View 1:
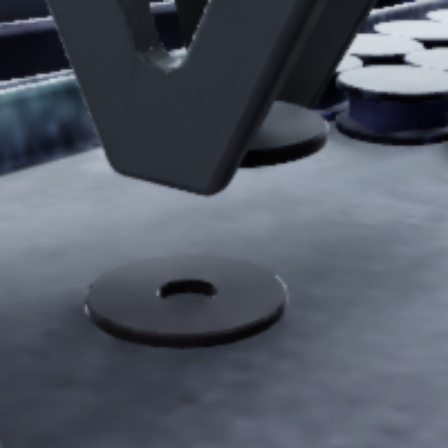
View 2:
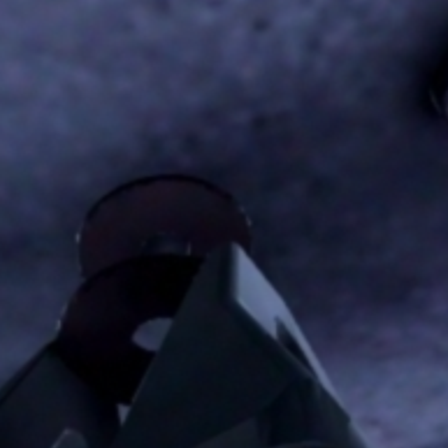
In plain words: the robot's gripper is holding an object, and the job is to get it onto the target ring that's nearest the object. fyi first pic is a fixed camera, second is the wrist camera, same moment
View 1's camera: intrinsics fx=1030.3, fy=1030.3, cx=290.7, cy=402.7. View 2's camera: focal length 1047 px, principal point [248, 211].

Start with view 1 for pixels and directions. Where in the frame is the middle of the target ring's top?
[186, 290]
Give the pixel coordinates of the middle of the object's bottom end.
[217, 137]
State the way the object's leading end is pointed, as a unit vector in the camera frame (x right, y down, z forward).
[-0.03, 0.87, 0.49]
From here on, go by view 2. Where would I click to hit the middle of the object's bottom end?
[159, 329]
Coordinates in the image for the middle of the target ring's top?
[165, 253]
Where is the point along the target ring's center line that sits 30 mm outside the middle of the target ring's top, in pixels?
[182, 386]
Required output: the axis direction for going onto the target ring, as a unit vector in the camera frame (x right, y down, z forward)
[-0.14, -0.61, 0.78]
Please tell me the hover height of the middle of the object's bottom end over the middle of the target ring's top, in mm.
23 mm
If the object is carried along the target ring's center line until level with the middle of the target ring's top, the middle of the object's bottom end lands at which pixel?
[149, 230]
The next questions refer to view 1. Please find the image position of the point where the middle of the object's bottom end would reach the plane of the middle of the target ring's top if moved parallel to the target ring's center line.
[220, 297]
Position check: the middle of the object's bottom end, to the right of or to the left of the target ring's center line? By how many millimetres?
Right, 5 mm
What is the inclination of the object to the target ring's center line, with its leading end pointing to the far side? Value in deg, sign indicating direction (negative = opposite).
0
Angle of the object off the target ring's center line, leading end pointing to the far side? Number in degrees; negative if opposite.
0
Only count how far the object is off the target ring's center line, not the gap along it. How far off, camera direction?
3 mm too close to the camera.
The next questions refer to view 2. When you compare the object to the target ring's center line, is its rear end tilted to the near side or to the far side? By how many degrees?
0 degrees
